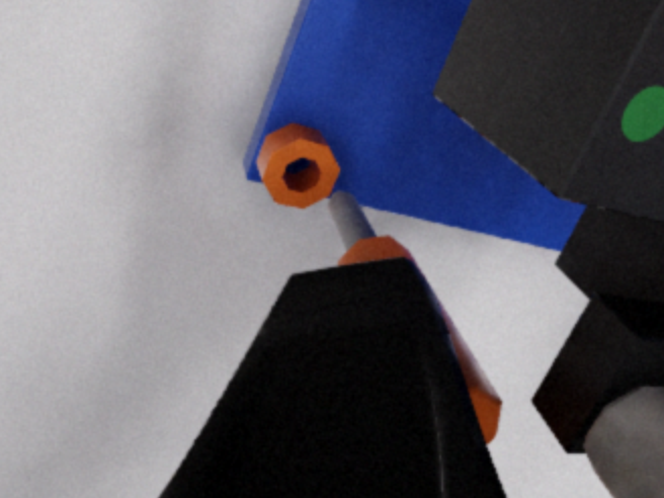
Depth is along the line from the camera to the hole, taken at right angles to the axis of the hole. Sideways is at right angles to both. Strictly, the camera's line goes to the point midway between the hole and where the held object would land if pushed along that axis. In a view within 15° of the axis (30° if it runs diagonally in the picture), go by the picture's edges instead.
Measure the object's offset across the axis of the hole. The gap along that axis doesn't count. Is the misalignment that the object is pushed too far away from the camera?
No
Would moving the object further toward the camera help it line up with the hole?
No
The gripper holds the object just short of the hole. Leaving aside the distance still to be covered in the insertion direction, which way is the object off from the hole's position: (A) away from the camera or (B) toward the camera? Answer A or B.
B
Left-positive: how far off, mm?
-5.8 mm
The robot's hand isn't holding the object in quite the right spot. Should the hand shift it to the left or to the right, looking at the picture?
It should shift it to the left.
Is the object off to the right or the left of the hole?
It's off to the right.
